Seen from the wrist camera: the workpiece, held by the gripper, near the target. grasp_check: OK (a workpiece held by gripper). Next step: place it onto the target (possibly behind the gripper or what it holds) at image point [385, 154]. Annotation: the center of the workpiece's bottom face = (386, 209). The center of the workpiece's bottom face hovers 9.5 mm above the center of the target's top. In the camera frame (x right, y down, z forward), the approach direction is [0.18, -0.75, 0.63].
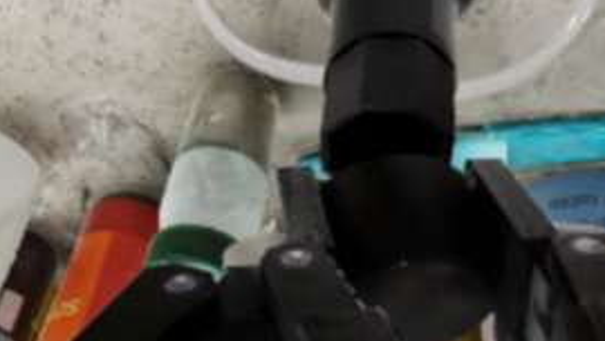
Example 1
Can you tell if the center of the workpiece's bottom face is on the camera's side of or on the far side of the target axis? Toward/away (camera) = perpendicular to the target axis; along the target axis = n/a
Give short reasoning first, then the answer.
Leading end at (386, 209), target at (385, 154)
Gap along the axis ≈ 9.5 mm
Pushed straight on, it lands at (388, 176)
Its miss has a component of 21.9 px away from the camera
Scale that way ≈ 3.28 px/mm
Offset = 21.9 / 3.28 = 6.7 mm
Answer: far side
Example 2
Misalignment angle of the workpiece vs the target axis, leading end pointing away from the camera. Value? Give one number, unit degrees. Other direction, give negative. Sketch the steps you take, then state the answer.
If it were straight, the workpiece would be seen about 49° from end-on
It's seen about 51° from end-on
Its back end leans 51 - 49 = 2° away from the camera, so its leading end points towards the camera
Answer: -2
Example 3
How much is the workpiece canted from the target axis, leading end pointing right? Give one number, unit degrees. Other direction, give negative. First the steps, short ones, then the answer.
Leading end at (386, 209)
20 mm back along its center line: (402, 289)
If it were straight, that would be at (382, 287)
The difference has a component of 20.9 px right
At about 5.31 px/mm, that's 20.9 / 5.31 = 3.9 mm
Its back end leans asin(3.9 / 20) = 11° that way, so its leading end points left
Answer: -11
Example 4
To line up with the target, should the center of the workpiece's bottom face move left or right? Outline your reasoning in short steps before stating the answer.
Leading end at (386, 209), target at (385, 154)
Gap along the axis ≈ 9.5 mm
Pushed straight on, it lands at (388, 176)
Its miss has a component of 4.1 px right
Scale that way ≈ 4.79 px/mm
Offset = 4.1 / 4.79 = 0.9 mm
Answer: left
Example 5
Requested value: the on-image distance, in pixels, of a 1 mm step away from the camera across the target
3.4
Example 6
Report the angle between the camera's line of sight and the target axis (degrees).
45°
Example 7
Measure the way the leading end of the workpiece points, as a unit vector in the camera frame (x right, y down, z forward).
[-0.02, -0.77, 0.64]
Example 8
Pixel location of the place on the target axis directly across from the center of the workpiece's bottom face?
(383, 188)
